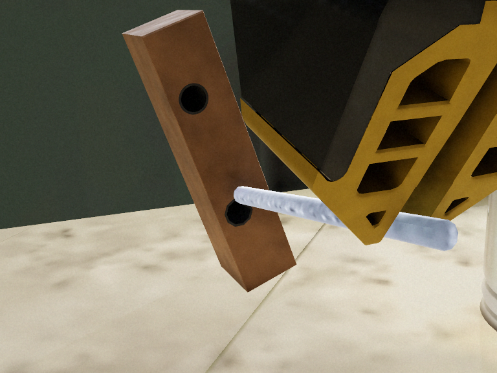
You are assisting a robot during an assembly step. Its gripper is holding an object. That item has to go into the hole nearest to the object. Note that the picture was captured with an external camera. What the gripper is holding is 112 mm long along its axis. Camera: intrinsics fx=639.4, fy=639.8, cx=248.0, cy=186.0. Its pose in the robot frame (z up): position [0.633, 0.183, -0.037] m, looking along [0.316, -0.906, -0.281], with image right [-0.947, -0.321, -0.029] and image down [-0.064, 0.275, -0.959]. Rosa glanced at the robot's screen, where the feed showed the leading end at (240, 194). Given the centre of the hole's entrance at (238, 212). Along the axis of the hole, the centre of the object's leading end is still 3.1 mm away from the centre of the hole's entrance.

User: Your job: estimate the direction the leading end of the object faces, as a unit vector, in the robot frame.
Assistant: [0.66, -0.73, -0.19]

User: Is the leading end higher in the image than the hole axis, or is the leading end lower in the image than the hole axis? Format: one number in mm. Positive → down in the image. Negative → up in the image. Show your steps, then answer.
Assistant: Leading end at (240, 194), hole at (238, 212)
Gap along the axis ≈ 3.1 mm
Pushed straight in, it lands at (237, 192)
Its miss has a component of 19.7 px up in the image
Scale that way ≈ 2.61 px/mm
Offset = 19.7 / 2.61 = 7.5 mm
Answer: -7.5

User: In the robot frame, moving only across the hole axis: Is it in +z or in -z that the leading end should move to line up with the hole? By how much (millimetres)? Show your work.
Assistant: Move right ≈ 0.5 mm, along [-0.74, -0.67, -0.03]
Move down in the image ≈ 7.6 mm, along [0.02, 0.02, -1.00]
z: 0.5 × -0.03 + 7.6 × -1.0 = -7.6 mm
Answer: -z, 7.6 mm

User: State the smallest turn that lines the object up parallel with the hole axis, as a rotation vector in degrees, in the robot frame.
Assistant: [-8, -7, 0]

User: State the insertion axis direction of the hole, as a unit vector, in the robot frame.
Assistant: [0.67, -0.74, 0.00]

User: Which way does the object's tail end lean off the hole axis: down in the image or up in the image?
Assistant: up

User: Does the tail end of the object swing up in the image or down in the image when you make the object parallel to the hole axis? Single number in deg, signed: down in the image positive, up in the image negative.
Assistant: 11

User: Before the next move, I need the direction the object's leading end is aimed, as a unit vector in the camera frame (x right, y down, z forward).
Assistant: [-0.38, -0.06, 0.92]

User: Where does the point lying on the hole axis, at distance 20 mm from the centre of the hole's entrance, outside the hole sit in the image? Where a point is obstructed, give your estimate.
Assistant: (261, 228)

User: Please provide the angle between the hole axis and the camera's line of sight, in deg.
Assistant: 28°

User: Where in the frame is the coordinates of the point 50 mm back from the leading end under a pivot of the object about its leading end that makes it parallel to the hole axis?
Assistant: (307, 239)
